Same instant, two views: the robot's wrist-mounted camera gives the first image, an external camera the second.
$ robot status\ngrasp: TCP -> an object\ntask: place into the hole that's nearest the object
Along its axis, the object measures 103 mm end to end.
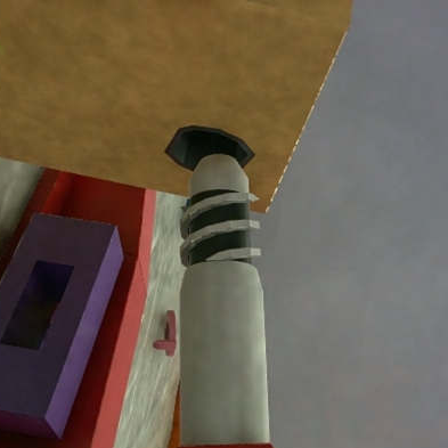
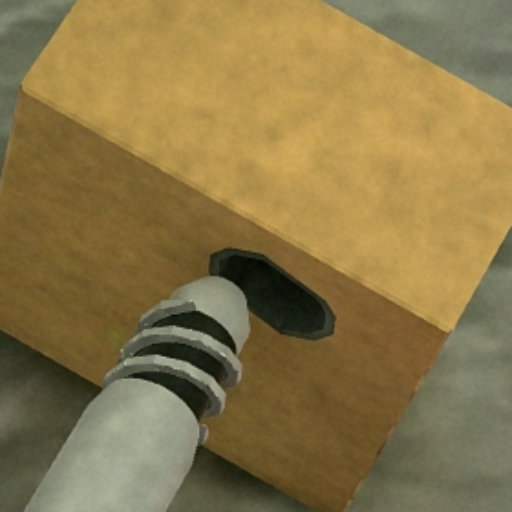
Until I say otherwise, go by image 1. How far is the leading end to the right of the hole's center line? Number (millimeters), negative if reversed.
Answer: 2.0

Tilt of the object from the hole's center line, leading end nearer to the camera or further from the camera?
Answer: Nearer

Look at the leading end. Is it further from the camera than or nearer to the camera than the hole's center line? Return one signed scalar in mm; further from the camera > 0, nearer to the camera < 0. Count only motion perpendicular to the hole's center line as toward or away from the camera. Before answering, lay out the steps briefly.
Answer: Image 1: leading end at x=218, y=161, hole at x=208, y=153
Image 2: leading end at x=222, y=294, hole at x=271, y=294
Let g be the gap along the axis, d the offset away from image 1's camera, and s the offset to the right in image 1
s ≈ 2.0 mm
In image 1 it looks 1.1 mm out along the axis: 0.87 g + 0.5 d - 0.01 s = 1.1
In image 2 it looks -5.3 mm across the axis (right is positive): 1.0 d - 0.05 s = -5.3
Solving: g = 4.3 mm, d = -5.2 mm
=> -5.2

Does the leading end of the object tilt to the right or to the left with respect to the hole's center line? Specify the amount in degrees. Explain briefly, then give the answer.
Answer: Leading end at x=218, y=161
30 mm back along its center line: x=221, y=321
If it were straight, that would be at x=186, y=316
The difference has a component of 36.3 px to the right
At about 5.91 px/mm, that's 36.3 / 5.91 = 6.1 mm
Its back end leans asin(6.1 / 30) = 12° that way, so its leading end points to the left
=> 12 degrees left

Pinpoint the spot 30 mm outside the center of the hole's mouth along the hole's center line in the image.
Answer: x=177, y=298

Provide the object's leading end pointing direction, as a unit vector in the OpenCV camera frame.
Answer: [-0.03, -0.96, 0.27]

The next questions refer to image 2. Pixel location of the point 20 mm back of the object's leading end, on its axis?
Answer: x=156, y=407

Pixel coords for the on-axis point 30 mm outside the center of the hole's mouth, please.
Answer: x=157, y=484

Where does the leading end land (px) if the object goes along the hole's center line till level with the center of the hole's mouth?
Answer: x=238, y=267

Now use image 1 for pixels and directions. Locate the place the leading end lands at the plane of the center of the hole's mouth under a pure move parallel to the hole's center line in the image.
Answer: x=222, y=141

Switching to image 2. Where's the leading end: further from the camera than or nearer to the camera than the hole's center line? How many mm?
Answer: 1.8 mm nearer

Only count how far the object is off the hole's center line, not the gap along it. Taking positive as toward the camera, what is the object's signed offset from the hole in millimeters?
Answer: +1.8 mm
